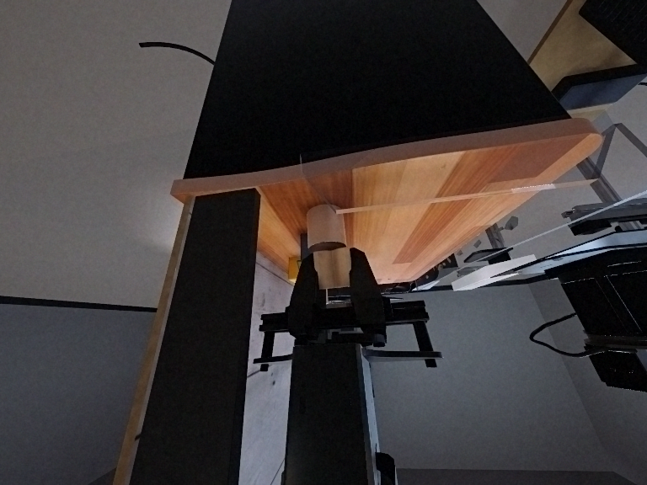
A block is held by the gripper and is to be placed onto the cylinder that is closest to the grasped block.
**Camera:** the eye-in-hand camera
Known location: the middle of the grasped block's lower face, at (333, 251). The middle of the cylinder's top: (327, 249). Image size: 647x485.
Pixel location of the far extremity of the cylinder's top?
(328, 255)

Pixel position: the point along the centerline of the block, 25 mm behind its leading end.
(337, 287)

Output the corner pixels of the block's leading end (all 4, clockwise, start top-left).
(312, 251), (348, 246), (351, 252), (320, 256)

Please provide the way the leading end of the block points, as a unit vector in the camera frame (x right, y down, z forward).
[-0.10, -0.97, 0.23]

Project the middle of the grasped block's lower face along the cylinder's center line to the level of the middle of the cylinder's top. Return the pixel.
(332, 246)

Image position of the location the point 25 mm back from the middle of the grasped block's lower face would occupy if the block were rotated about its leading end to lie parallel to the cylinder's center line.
(336, 287)

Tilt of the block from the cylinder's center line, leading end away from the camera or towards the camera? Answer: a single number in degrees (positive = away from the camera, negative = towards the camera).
-10

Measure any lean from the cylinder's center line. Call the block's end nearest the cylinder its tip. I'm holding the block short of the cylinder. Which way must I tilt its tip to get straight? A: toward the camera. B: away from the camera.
B

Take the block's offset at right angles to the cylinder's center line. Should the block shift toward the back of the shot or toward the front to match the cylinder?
Toward the back

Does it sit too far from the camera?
No.

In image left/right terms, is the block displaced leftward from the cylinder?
No

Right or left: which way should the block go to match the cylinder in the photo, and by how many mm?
Left, 4.0 mm

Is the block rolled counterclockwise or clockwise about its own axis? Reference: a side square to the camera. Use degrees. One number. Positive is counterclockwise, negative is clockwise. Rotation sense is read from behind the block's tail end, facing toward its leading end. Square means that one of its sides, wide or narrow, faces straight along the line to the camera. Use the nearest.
8

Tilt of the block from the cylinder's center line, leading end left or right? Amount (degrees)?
left, 2°
